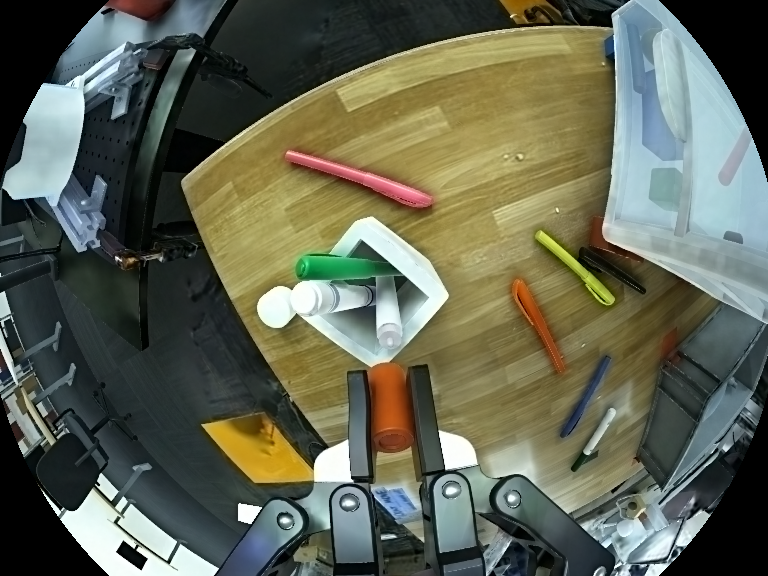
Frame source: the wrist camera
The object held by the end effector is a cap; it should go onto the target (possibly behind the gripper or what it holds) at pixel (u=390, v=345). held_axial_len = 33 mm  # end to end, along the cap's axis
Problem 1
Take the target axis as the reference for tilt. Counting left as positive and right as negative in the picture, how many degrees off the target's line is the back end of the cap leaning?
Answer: -6°
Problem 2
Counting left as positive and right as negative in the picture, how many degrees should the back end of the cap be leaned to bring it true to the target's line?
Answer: 6°
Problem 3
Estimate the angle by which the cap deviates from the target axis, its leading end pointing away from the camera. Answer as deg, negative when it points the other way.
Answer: -7
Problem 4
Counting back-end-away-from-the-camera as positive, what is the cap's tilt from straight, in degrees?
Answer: 7 degrees
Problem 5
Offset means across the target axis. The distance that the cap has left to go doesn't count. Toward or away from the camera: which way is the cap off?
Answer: Toward the camera
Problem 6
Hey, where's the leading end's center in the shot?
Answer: (385, 376)
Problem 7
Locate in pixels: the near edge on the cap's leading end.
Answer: (386, 361)
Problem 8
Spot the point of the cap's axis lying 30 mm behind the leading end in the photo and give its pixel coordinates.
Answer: (391, 435)
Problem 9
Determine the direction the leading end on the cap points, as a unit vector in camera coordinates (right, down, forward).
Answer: [-0.06, -0.39, 0.92]
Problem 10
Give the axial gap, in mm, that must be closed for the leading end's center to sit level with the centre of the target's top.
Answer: 31.1 mm
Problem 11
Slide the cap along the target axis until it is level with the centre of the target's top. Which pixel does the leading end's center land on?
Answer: (387, 342)
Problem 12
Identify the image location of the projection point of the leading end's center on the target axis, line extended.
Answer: (389, 380)
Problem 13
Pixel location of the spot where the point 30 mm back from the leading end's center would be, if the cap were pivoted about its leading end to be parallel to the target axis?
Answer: (382, 428)
